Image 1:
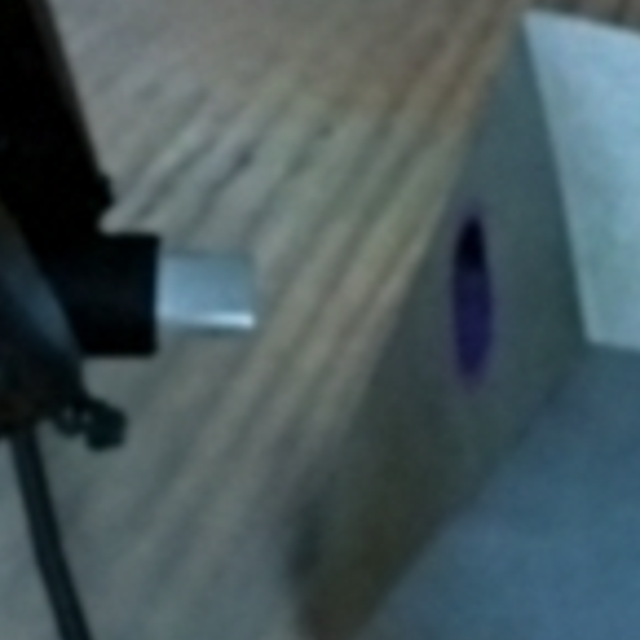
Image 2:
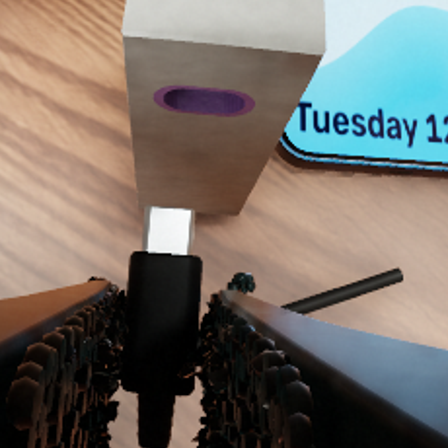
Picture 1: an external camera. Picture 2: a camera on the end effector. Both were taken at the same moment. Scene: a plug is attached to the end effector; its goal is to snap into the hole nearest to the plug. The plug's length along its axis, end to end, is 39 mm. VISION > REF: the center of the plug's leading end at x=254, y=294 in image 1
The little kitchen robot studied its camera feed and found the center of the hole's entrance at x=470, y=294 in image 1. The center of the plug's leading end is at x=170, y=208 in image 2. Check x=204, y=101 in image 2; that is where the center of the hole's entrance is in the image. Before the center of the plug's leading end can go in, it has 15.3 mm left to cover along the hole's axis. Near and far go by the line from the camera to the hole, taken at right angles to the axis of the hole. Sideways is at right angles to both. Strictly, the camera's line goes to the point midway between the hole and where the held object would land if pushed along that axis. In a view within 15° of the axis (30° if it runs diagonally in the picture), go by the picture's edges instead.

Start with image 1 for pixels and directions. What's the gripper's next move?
Tilt the plug's rear end 3° toward the top of the picture and 4° nearer to the camera, pivoting on its leading end. Shift the plug 2 mm toward the top of the picture and 9 mm nearer to the camera. Then slide it straight in.
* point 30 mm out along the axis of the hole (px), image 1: x=64, y=259
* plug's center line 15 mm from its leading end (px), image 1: x=73, y=294
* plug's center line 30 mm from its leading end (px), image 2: x=157, y=392
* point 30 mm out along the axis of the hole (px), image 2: x=190, y=293
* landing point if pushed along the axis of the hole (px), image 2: x=177, y=121
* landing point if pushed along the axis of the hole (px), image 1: x=436, y=313
